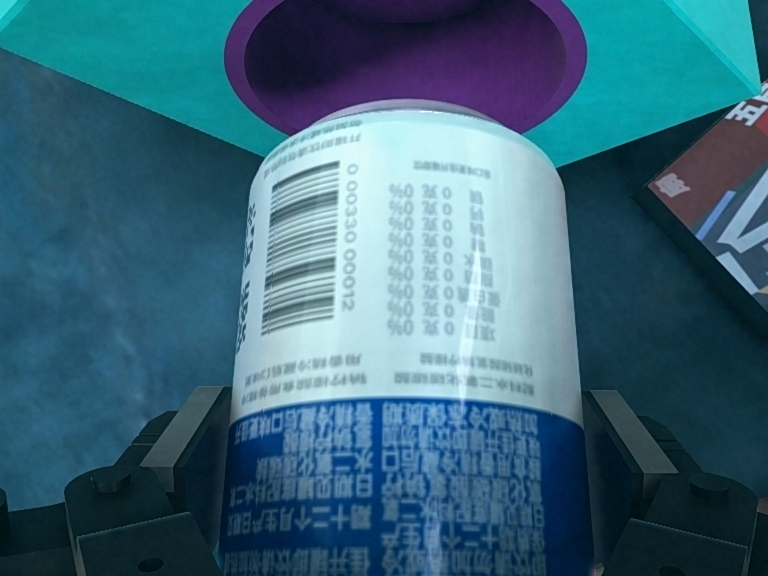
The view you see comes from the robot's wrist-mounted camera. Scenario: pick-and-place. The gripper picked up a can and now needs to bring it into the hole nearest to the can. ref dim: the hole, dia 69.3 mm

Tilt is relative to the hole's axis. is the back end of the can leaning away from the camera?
no
